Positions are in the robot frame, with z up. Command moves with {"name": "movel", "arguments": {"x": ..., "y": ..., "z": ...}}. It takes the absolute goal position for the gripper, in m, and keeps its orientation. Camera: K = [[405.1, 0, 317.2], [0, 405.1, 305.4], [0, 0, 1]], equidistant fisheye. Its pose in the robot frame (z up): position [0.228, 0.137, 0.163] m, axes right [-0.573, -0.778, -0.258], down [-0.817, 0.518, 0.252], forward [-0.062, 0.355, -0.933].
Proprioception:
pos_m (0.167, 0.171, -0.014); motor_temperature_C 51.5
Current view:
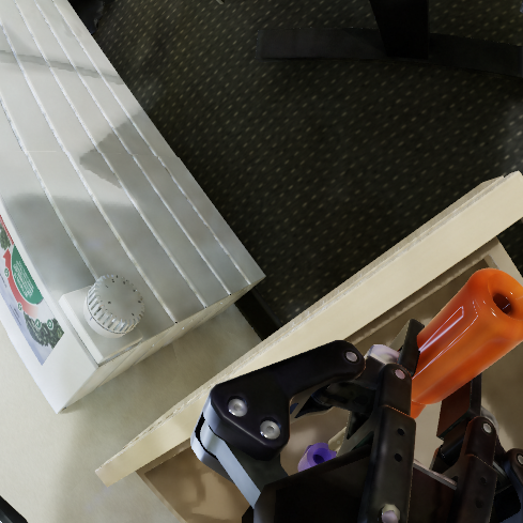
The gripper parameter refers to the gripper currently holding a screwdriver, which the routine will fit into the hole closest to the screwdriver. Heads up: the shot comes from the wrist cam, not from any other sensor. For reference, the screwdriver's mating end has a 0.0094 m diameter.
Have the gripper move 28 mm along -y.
{"name": "movel", "arguments": {"x": 0.167, "y": 0.143, "z": -0.014}}
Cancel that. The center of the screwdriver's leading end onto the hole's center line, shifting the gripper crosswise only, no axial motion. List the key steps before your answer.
Now at (0.167, 0.171, -0.014)
Move by (0.000, -0.001, -0.001)
x: 0.167 + 0.000 = 0.167
y: 0.171 - 0.001 = 0.170
z: -0.014 - 0.001 = -0.015
=> {"name": "movel", "arguments": {"x": 0.167, "y": 0.170, "z": -0.015}}
